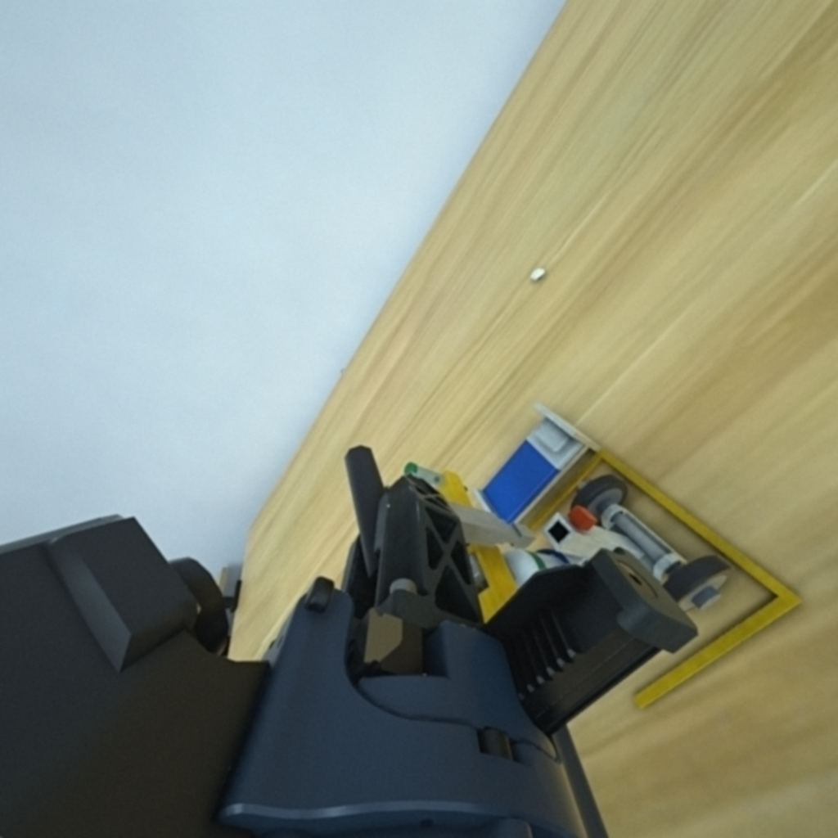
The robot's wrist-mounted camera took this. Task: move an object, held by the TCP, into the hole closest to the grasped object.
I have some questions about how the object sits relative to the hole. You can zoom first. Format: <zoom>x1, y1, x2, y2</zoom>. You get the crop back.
<zoom>500, 490, 600, 590</zoom>
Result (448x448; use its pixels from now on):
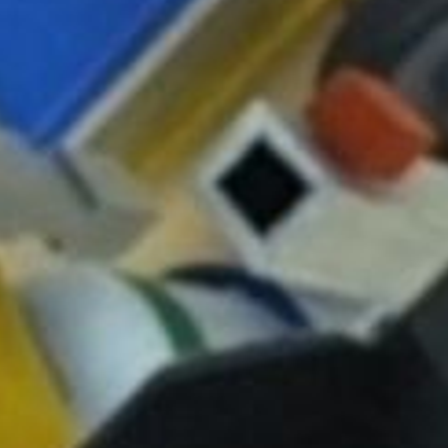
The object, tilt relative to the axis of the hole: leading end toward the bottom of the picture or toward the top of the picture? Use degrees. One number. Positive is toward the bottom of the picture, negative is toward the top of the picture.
-1
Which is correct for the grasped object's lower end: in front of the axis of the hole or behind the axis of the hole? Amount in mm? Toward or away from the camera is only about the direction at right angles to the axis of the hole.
Behind, 7.9 mm
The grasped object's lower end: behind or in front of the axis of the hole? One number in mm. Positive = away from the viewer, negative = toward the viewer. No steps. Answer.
7.9
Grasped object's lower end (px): [131, 214]
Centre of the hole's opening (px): [256, 185]
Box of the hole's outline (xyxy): [203, 126, 312, 246]
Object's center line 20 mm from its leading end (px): [29, 191]
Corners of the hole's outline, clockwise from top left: [255, 126], [312, 189], [256, 246], [203, 181]
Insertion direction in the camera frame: [0.78, 0.35, 0.52]
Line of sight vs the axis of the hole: 30 deg
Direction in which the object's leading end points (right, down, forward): [0.78, 0.33, 0.52]
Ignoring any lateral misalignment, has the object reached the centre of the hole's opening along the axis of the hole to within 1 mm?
No
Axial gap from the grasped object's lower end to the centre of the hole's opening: 13.1 mm
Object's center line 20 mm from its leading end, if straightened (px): [30, 189]
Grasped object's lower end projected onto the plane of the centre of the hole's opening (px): [190, 228]
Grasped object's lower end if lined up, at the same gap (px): [197, 168]
